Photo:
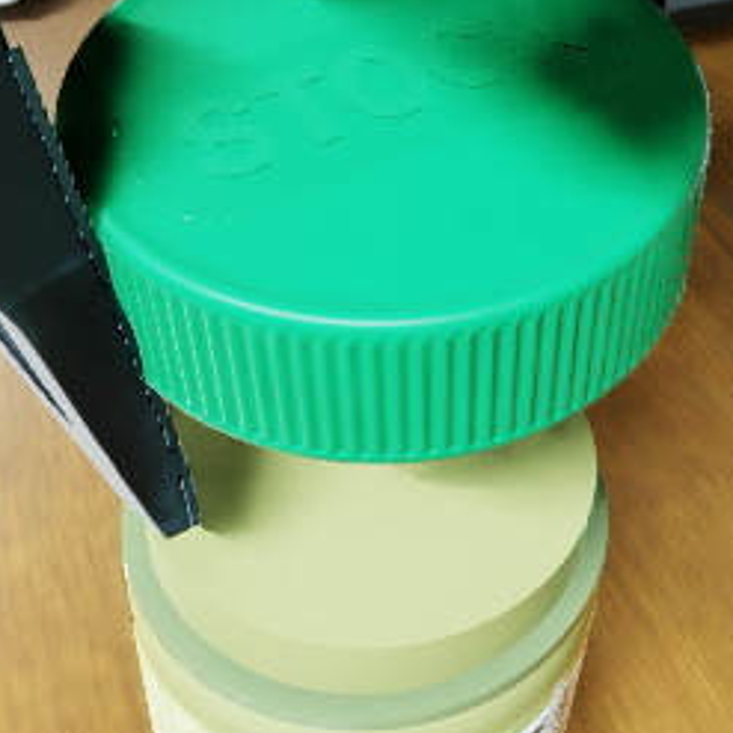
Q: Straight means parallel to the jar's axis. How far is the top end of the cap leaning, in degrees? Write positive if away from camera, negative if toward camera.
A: -6°
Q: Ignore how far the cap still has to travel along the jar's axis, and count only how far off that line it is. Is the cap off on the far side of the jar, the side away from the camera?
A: Yes
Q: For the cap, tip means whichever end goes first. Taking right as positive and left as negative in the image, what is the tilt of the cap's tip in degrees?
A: 3°
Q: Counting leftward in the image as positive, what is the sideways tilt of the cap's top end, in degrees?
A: 3°
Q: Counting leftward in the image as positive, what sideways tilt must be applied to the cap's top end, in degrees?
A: -3°
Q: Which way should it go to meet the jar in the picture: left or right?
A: Left
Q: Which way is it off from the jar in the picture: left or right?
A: Right
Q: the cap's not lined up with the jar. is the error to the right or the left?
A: to the right
